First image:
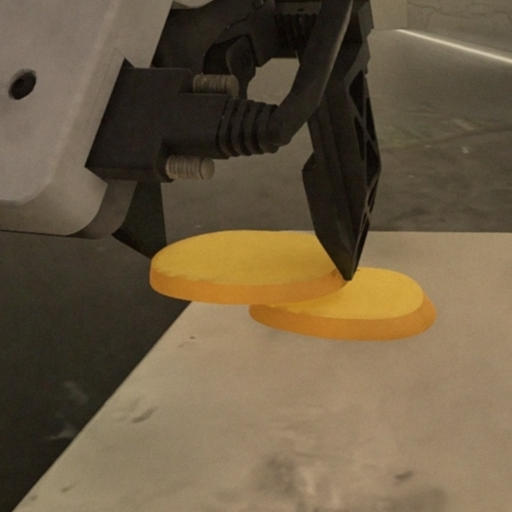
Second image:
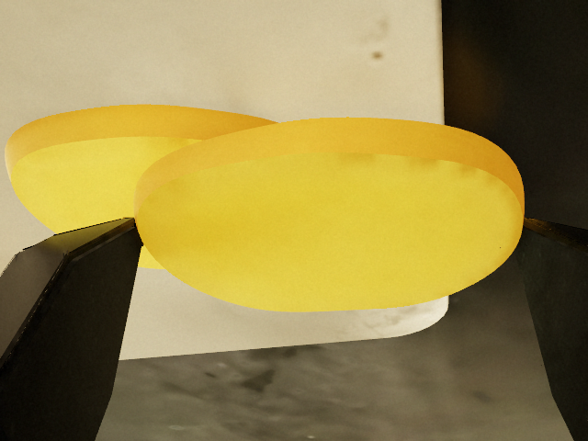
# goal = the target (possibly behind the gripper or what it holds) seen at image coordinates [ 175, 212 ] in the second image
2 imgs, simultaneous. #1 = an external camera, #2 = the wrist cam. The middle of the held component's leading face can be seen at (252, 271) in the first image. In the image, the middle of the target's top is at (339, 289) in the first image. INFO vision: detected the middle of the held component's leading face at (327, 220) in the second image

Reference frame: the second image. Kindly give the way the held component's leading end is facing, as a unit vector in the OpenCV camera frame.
[0.00, -0.78, 0.62]

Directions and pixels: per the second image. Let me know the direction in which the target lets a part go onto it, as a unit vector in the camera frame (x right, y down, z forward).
[0.02, -0.80, 0.60]

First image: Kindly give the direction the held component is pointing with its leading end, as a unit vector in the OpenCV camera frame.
[0.03, 0.95, 0.31]

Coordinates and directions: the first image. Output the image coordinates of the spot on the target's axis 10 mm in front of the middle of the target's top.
(338, 262)

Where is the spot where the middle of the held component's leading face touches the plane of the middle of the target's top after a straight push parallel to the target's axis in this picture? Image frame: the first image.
(253, 285)

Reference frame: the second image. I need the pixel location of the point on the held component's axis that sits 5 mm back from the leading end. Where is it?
(328, 242)

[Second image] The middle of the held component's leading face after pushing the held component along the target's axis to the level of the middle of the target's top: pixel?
(327, 199)

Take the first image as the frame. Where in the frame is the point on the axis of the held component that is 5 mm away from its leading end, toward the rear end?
(251, 258)

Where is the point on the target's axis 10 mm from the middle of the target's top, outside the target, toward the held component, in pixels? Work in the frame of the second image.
(168, 253)

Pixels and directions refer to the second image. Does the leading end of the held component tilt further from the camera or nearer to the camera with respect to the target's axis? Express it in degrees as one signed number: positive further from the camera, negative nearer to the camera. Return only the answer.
2

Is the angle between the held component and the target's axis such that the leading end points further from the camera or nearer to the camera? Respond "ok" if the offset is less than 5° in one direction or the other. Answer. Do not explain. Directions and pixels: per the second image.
ok

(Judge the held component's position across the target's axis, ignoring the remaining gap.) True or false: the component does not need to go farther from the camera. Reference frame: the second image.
False

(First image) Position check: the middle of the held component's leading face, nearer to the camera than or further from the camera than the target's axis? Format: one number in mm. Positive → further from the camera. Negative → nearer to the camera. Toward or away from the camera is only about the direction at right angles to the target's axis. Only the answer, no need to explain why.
9.6

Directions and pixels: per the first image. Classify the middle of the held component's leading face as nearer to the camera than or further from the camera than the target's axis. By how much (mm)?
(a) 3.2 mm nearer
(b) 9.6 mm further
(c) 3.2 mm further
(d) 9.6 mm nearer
b
